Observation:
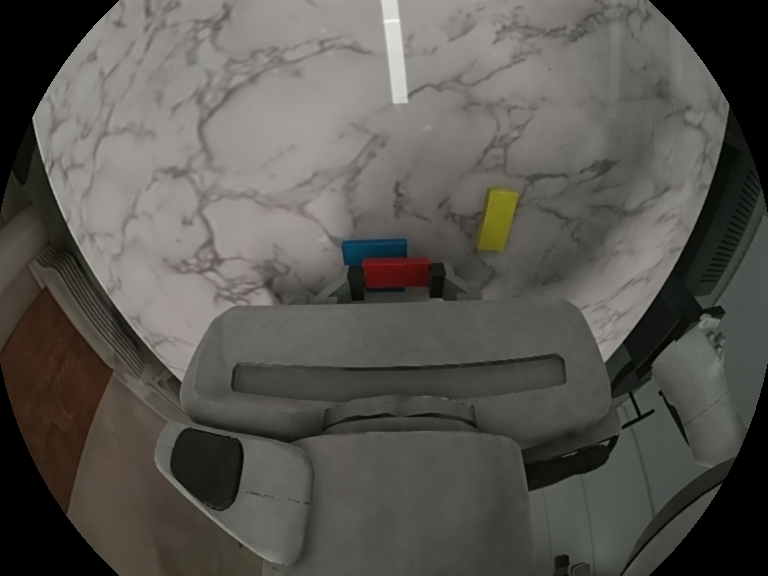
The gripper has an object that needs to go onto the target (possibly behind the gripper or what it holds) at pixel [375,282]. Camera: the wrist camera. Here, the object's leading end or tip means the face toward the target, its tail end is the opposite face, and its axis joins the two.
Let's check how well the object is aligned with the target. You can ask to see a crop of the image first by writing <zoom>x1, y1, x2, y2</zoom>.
<zoom>290, 180, 480, 370</zoom>
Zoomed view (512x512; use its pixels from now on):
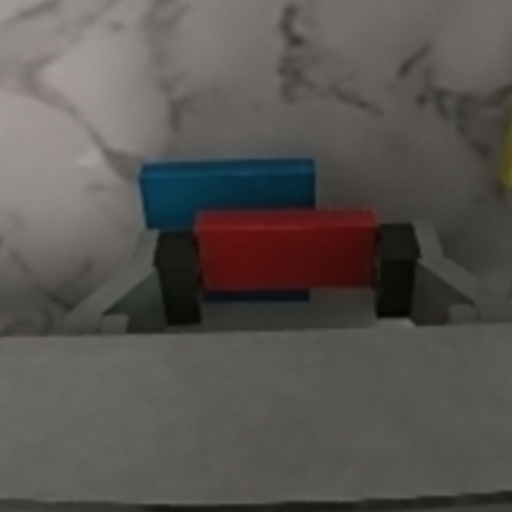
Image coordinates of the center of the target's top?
(229, 276)
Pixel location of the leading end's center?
(286, 240)
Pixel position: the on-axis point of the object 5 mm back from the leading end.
(286, 253)
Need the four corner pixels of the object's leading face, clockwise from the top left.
(196, 211), (374, 208), (369, 269), (203, 272)
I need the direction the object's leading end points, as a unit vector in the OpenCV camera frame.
[0.02, -0.66, 0.75]
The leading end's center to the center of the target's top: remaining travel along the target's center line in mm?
4.3 mm
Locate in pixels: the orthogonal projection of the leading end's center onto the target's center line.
(228, 287)
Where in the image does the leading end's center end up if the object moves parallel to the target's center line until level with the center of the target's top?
(285, 230)
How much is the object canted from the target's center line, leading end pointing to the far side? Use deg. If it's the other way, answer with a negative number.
+0.6
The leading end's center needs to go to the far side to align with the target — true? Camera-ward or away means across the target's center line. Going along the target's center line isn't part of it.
yes
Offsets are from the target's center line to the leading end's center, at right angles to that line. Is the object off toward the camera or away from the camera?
toward the camera
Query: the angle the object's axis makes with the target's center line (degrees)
0.6
